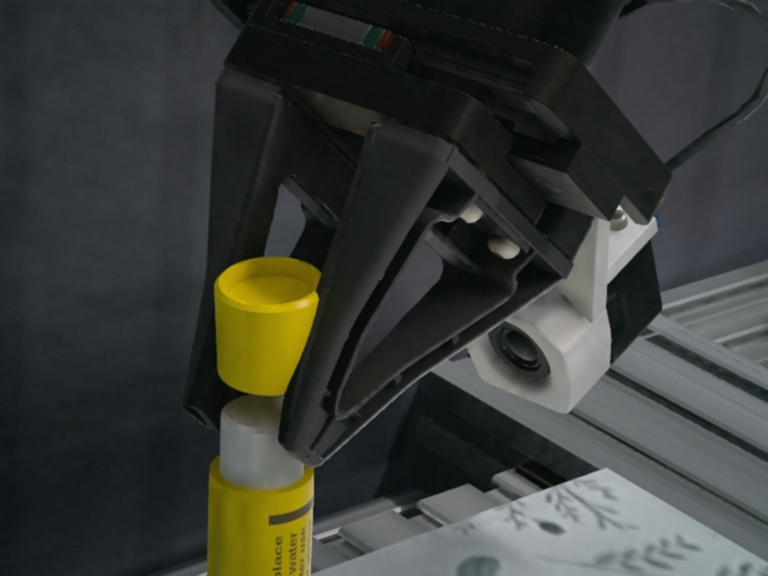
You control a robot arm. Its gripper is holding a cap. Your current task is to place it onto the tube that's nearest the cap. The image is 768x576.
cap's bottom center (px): (273, 366)
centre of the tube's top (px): (263, 410)
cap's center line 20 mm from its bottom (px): (271, 290)
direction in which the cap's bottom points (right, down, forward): [0.00, 0.88, 0.48]
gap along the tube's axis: 10 mm

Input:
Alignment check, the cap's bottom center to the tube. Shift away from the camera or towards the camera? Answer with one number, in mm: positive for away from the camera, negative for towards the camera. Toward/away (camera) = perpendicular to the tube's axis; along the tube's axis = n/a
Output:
-2

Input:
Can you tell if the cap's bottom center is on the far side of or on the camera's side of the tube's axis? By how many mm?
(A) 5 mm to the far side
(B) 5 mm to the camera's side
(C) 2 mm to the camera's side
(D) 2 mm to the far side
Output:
D

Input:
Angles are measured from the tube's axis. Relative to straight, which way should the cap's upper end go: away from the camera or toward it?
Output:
Its upper end should go away from the camera.

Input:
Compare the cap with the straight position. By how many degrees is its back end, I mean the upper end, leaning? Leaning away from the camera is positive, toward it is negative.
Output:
-5°

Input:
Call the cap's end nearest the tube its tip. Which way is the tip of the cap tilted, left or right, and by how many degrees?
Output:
Right, 3 degrees

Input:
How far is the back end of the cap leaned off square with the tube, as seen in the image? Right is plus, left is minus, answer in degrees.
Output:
-3°
